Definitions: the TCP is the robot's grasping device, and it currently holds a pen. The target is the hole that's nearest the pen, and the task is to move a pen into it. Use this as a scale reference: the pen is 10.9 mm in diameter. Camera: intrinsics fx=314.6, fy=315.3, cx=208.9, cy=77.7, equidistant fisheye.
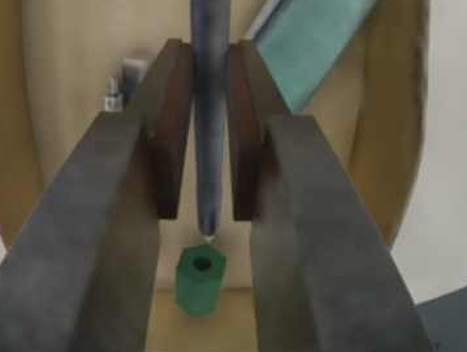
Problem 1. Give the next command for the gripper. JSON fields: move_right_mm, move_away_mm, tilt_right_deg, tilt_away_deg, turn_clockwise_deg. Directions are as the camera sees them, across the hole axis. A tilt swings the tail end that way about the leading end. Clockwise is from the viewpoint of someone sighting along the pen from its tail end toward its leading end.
{"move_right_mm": -1.9, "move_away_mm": 3.4, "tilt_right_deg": 3, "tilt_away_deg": 15, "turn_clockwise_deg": 0}
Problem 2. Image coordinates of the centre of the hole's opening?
(202, 263)
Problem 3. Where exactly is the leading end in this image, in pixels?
(208, 241)
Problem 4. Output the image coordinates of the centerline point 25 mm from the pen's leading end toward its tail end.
(208, 223)
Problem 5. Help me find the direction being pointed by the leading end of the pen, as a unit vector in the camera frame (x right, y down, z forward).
[0.00, 0.78, 0.62]
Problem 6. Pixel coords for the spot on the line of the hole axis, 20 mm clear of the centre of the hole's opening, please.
(204, 246)
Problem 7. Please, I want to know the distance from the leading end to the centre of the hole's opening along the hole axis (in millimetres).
30
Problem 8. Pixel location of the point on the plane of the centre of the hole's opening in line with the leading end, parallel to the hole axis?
(204, 268)
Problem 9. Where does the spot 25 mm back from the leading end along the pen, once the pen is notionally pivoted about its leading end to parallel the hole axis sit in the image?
(212, 213)
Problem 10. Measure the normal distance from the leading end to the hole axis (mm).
4
